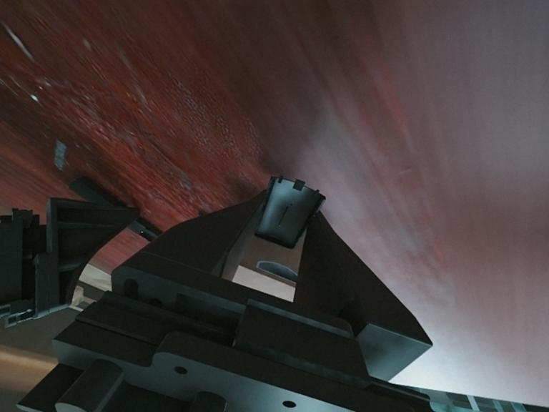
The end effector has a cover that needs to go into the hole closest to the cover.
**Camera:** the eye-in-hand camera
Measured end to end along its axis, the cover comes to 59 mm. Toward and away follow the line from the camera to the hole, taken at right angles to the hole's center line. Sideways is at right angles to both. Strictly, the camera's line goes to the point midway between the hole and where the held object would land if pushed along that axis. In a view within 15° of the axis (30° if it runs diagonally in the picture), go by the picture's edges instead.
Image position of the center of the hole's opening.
(280, 270)

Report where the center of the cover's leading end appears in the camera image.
(273, 240)

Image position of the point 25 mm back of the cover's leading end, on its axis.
(283, 220)

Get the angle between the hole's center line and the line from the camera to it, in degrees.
32

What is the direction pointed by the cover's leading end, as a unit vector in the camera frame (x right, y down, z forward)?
[-0.28, 0.73, 0.63]

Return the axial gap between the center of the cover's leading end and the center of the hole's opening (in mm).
25.1

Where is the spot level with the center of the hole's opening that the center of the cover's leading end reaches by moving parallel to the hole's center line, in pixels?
(265, 255)

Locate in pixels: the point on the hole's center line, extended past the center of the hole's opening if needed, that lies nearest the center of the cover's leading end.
(290, 257)

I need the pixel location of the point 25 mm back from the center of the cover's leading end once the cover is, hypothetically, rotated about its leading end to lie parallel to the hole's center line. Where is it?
(284, 221)

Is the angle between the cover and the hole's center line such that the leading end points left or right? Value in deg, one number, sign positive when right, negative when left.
+4

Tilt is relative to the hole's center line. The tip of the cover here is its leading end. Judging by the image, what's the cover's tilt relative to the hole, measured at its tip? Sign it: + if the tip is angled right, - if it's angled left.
4°

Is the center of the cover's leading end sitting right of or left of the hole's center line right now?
Left

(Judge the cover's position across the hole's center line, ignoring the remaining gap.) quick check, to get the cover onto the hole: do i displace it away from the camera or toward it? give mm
toward the camera, 3.2 mm

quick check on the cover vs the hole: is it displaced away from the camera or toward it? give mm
away from the camera, 3.2 mm
